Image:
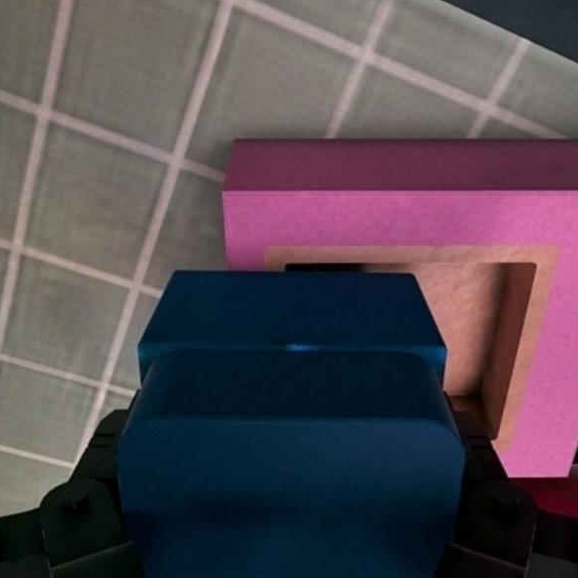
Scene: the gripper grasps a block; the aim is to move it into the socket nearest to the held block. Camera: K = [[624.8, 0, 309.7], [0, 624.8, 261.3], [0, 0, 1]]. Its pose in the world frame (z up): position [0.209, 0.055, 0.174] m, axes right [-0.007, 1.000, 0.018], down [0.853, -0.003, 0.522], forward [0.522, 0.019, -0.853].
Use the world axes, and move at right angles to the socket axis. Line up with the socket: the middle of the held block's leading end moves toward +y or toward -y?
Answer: +y

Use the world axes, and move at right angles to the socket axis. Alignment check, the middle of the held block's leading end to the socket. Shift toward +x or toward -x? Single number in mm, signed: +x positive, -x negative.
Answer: +0.2

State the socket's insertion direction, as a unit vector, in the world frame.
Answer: [0.00, 0.00, -1.00]

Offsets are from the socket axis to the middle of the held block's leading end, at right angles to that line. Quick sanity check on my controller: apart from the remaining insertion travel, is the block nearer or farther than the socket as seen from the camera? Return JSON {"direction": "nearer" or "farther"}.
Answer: {"direction": "nearer"}

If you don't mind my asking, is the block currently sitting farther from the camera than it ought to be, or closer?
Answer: closer

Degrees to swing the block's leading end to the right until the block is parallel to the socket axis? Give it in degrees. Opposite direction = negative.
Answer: +1

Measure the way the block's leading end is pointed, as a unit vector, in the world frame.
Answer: [0.17, 0.00, -0.99]

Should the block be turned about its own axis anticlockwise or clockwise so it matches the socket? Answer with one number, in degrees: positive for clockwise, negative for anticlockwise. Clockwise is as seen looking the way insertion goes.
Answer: -1

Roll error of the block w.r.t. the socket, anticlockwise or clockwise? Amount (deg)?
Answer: clockwise, 1 degree

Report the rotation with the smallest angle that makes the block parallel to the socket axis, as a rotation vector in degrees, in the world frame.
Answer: [0, 10, 0]

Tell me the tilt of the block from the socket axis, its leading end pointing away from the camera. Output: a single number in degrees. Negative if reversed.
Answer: +10

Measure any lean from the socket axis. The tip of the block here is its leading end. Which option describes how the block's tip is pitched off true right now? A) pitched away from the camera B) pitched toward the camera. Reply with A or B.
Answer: A

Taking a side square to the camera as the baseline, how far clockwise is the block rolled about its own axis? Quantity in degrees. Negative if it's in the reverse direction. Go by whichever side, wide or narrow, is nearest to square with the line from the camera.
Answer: 0

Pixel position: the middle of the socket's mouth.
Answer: (401, 360)

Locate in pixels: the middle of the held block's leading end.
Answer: (293, 375)

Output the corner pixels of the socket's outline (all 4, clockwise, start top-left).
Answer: (283, 263), (538, 262), (496, 440), (287, 442)

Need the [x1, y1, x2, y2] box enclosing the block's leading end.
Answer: [171, 269, 415, 468]

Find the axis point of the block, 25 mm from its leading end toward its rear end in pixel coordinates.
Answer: (292, 432)

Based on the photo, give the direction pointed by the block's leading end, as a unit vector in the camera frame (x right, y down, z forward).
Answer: [-0.02, -0.37, 0.93]

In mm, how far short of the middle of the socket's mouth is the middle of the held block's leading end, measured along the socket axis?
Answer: 6.3 mm

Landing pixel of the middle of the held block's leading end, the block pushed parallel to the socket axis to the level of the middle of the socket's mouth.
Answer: (293, 360)

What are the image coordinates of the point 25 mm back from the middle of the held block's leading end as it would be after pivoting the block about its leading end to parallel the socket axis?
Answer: (292, 445)
